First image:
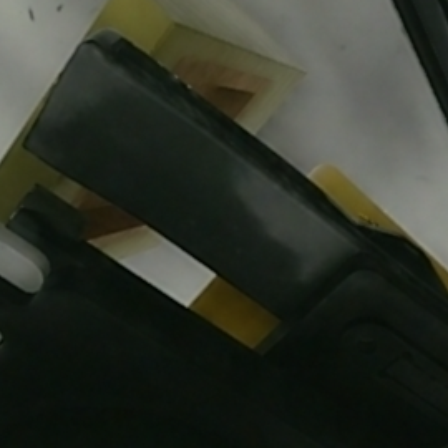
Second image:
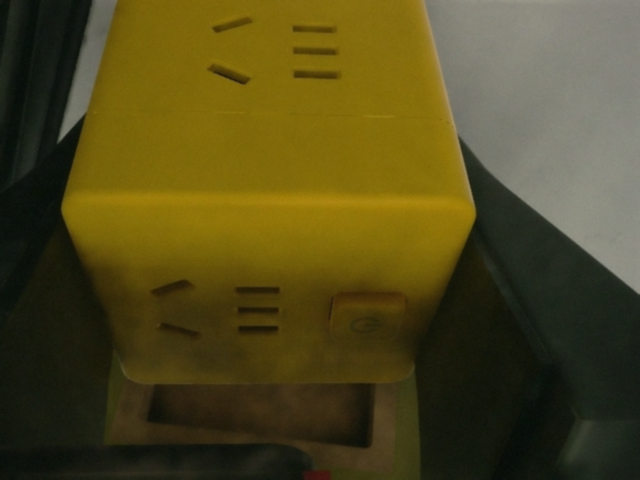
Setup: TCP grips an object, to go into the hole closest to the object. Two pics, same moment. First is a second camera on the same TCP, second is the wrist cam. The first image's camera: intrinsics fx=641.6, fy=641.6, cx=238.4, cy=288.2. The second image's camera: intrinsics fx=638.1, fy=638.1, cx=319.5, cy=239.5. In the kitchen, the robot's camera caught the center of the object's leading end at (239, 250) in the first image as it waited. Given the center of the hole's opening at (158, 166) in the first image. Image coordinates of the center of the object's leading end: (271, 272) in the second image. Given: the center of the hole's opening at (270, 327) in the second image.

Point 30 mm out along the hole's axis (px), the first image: (226, 236)
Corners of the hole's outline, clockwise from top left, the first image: (178, 77), (256, 93), (146, 225), (44, 252)
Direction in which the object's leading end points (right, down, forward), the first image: [-0.74, -0.67, -0.03]
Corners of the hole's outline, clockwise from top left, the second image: (185, 224), (383, 249), (371, 448), (137, 420)
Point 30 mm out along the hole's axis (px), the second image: (271, 281)
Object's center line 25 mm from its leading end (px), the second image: (272, 203)
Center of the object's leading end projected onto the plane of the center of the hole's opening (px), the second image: (270, 328)
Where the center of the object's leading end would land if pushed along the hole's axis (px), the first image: (158, 166)
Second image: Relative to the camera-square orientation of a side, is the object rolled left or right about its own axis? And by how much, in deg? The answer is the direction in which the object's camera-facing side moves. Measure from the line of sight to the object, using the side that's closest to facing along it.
0.4° right
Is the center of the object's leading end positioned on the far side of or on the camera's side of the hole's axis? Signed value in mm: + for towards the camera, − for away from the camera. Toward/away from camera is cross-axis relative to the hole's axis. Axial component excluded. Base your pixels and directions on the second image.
0.3
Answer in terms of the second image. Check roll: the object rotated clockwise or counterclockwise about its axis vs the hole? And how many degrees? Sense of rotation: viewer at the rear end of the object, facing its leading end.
7.5° counterclockwise
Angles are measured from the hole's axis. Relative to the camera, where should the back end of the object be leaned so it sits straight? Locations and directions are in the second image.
Toward the camera
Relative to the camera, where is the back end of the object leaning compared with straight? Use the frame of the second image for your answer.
Away from the camera
